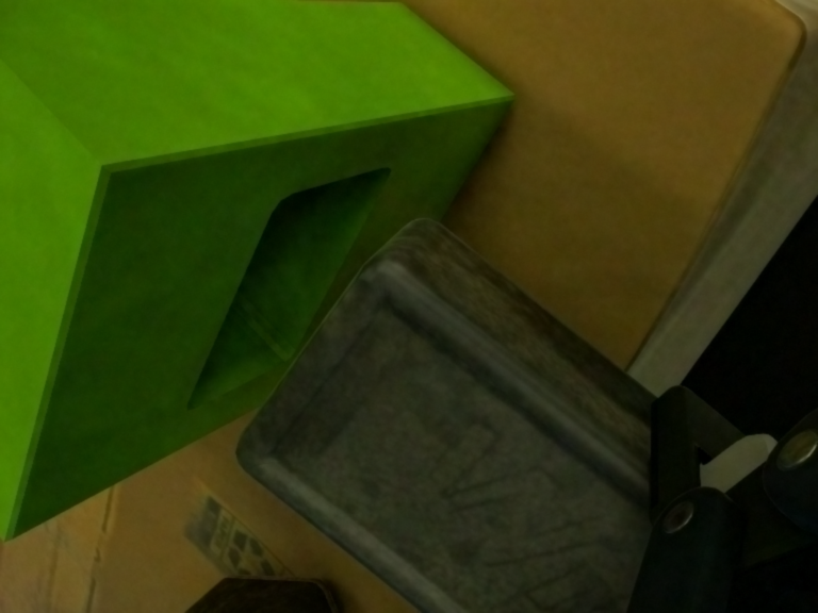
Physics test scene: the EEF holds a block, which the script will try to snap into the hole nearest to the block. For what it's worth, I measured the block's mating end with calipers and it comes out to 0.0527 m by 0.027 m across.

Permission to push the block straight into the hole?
No. Tilt the block's rear end 6.8° to the left and 15.9° toward the viewer, pivoting on its leading end. Twist it 10.9° anticlockwise, as seen from its rear end. Move the block 3.4 mm away from the viewer. Then push it straight in.
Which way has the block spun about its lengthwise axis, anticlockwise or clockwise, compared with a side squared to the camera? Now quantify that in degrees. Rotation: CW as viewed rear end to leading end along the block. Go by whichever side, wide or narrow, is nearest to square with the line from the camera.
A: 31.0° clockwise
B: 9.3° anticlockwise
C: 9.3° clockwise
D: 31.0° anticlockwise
D
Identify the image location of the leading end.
(320, 327)
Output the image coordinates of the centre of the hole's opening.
(285, 293)
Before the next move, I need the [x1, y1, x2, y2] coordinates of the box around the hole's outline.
[182, 165, 395, 414]
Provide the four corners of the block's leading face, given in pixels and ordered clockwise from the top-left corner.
(372, 250), (415, 210), (283, 383), (224, 446)
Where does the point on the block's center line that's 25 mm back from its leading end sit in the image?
(428, 413)
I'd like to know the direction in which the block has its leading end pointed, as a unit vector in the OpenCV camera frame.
[-0.78, -0.63, -0.02]
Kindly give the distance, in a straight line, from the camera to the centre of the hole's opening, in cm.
14.9 cm
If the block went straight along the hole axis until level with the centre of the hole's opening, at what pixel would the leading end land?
(281, 287)
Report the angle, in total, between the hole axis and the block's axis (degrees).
17.3
